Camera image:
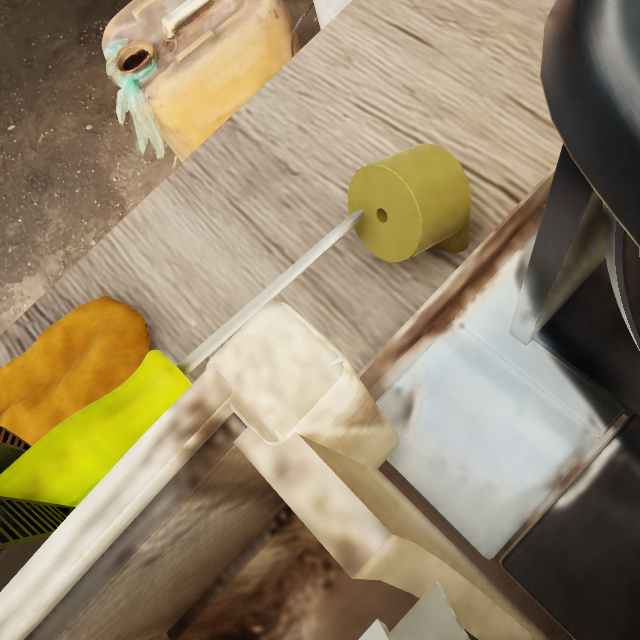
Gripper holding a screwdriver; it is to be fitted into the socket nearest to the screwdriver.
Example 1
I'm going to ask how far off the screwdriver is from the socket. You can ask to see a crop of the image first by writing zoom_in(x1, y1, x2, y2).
zoom_in(310, 160, 430, 280)
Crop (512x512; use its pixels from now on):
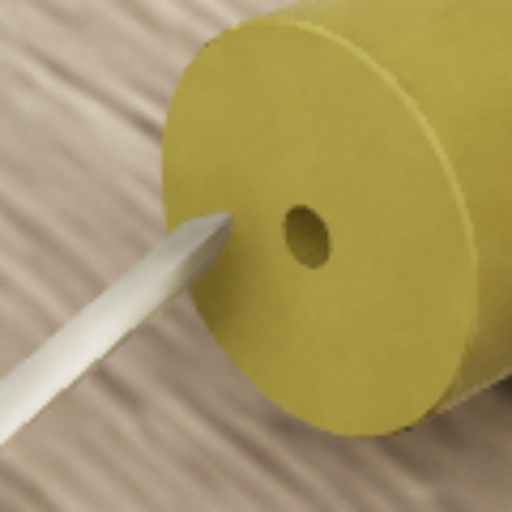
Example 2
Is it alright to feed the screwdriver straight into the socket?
Not yet. Tilt the screwdriver's tail end 14 degrees toward the top of the picture and 9 degrees nearer to the camera, pivoting on its leading end. Move the screwdriver 4.8 mm toward the bottom of the picture and 7.9 mm nearer to the camera. Then slide it straight in.
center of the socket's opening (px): (306, 237)
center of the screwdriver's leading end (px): (229, 217)
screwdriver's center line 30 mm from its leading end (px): (12, 406)
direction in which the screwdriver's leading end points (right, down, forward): [0.70, -0.65, 0.31]
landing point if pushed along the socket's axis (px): (238, 213)
